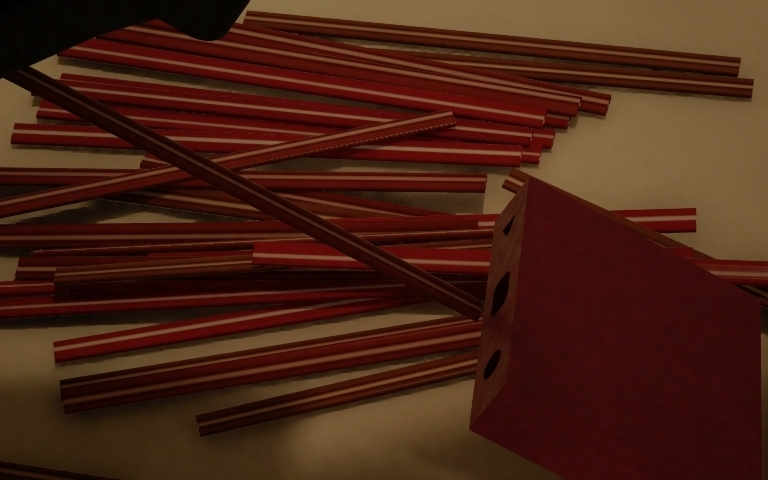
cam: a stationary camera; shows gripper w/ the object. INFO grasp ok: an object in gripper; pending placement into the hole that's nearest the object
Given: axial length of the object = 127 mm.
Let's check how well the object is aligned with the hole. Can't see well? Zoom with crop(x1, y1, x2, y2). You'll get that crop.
crop(320, 220, 530, 430)
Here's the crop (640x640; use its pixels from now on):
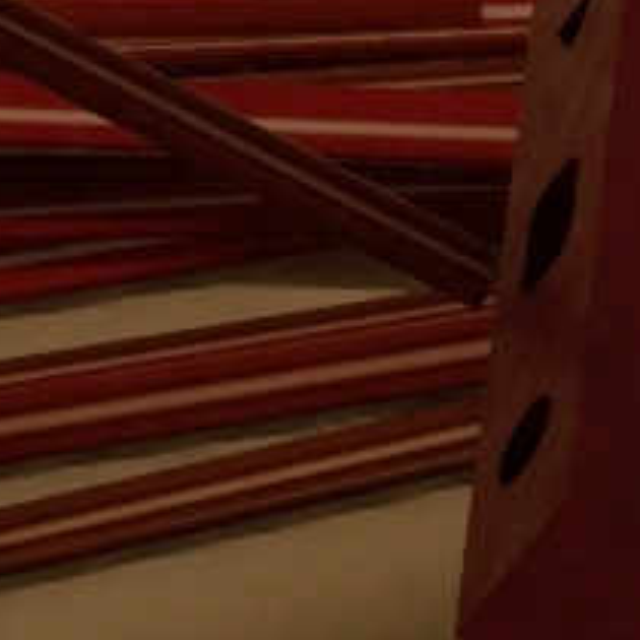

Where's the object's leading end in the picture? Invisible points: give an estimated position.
[484, 278]

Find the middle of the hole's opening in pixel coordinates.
[550, 224]

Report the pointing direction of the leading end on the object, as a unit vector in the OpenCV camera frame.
[0.86, 0.45, 0.23]

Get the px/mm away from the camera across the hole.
4.2

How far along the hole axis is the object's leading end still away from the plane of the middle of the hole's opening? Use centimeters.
0.19 cm

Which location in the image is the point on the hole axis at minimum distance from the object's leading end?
[524, 210]

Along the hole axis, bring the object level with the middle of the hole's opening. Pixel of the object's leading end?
[510, 291]

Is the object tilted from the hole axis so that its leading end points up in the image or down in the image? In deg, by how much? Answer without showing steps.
0.0°

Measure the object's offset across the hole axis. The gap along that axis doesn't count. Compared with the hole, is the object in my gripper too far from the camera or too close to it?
It's too far from the camera.

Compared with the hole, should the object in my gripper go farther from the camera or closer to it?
It should go closer to the camera.
